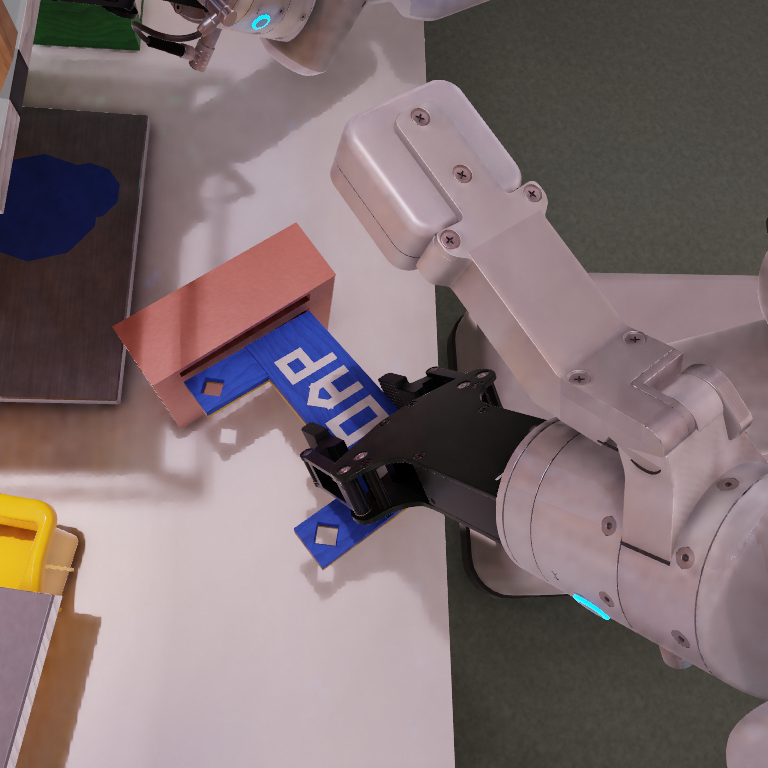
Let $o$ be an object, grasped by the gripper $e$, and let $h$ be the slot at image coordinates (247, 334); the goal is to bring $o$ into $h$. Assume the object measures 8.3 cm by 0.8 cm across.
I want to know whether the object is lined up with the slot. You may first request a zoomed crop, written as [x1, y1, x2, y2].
[100, 200, 490, 590]
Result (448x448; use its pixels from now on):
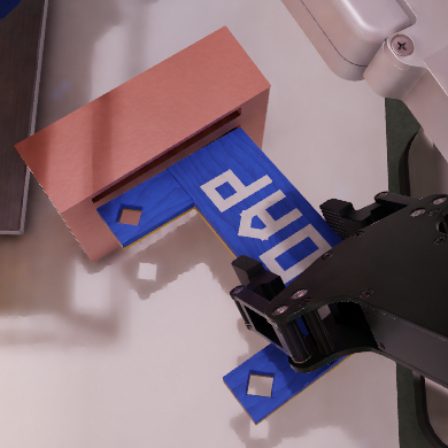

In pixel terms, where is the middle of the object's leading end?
(171, 169)

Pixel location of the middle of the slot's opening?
(169, 154)

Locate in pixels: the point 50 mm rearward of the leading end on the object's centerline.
(229, 240)

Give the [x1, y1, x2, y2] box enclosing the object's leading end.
[96, 126, 240, 213]

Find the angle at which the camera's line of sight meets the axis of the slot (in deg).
70 deg

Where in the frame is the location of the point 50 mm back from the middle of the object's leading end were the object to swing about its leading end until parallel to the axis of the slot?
(229, 250)

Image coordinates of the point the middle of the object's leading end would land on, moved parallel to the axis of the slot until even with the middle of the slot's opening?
(167, 163)

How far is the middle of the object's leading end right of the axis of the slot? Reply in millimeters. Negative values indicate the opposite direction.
-3.4

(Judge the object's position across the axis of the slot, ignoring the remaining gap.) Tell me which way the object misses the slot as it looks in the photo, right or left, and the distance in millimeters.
Left, 3.4 millimeters

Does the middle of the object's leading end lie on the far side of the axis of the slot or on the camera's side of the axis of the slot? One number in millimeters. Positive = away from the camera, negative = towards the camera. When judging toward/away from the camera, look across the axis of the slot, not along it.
+9.4

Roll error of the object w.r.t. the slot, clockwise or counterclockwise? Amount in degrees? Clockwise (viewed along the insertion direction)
Clockwise, 6 deg

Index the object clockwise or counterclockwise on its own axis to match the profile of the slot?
Counterclockwise

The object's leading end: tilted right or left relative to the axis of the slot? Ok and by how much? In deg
Left, 4 deg

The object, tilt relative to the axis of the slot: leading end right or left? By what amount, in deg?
Left, 4 deg

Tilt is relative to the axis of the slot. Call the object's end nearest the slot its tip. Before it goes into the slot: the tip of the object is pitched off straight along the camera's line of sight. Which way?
Away from the lens

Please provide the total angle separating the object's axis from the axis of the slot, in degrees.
14 deg
